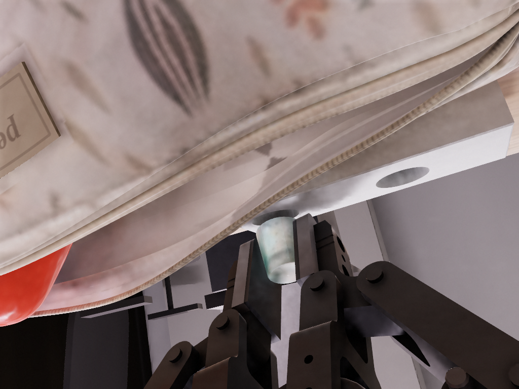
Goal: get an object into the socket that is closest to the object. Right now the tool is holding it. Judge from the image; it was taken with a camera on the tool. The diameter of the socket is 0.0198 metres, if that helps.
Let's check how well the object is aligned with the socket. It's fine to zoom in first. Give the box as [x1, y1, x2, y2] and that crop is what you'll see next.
[220, 200, 330, 310]
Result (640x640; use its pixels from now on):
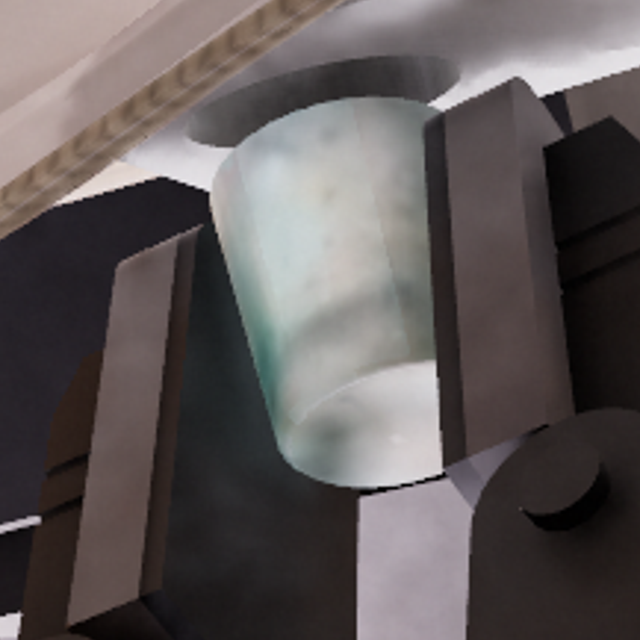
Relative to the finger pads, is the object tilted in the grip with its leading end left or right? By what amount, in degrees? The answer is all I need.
1 degree left
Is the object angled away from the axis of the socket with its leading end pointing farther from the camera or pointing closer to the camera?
farther
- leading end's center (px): x=341, y=178
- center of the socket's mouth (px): x=322, y=103
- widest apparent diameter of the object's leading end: 267 px
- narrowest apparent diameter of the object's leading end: 148 px
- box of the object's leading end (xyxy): [210, 96, 471, 253]
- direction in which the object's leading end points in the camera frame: [-0.17, -0.76, 0.62]
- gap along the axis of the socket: 5.5 mm
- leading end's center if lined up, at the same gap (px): x=339, y=178
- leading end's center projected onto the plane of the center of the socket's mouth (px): x=324, y=102
